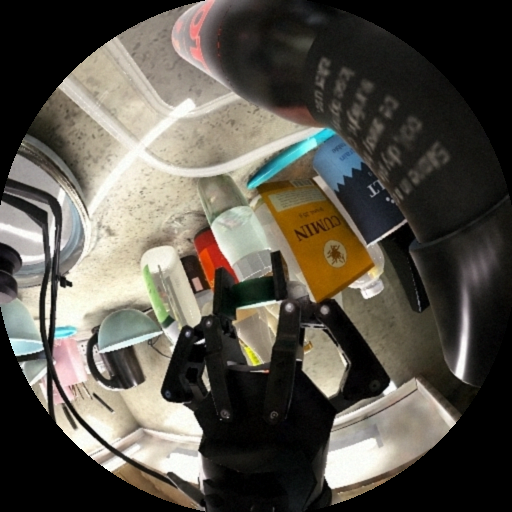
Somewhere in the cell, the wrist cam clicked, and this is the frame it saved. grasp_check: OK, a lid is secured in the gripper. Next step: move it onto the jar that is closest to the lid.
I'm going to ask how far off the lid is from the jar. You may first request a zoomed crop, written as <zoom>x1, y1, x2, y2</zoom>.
<zoom>200, 210, 310, 320</zoom>
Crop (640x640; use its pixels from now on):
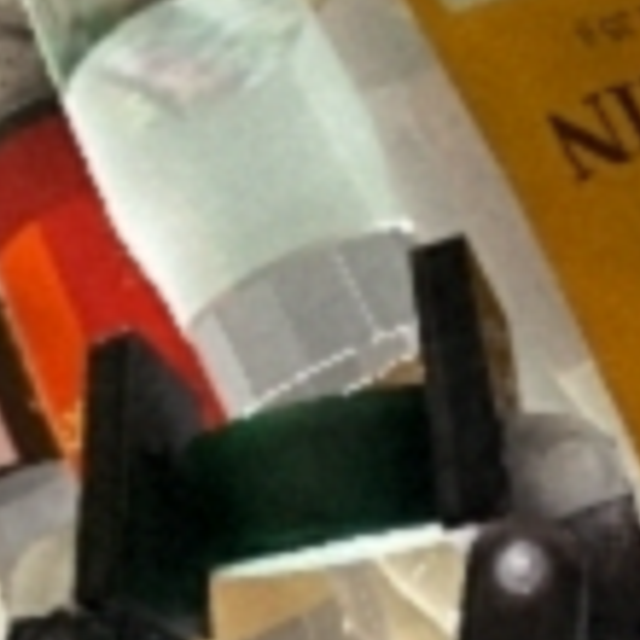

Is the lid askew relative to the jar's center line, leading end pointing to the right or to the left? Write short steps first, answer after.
Leading end at [332, 424]
10 mm back along its center line: [347, 495]
If it were straight, that would be at [365, 490]
The difference has a component of 18.5 px to the left
At about 7.41 px/mm, that's 18.5 / 7.41 = 2.5 mm
Its rear end leans asin(2.5 / 10) = 14° that way, so its leading end points to the right
Answer: Right

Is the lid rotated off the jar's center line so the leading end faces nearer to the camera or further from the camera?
Further

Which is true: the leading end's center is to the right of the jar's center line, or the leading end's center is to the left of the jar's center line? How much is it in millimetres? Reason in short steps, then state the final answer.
Leading end at [332, 424], jar at [345, 374]
Gap along the axis ≈ 6.2 mm
Pushed straight on, it lands at [312, 384]
Its miss has a component of 33.5 px to the left
Scale that way ≈ 7.13 px/mm
Offset = 33.5 / 7.13 = 4.7 mm
Answer: Left, 4.7 mm
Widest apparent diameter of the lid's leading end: 307 px
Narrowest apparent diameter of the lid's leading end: 60 px
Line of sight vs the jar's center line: 82 degrees
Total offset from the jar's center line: 7.5 mm
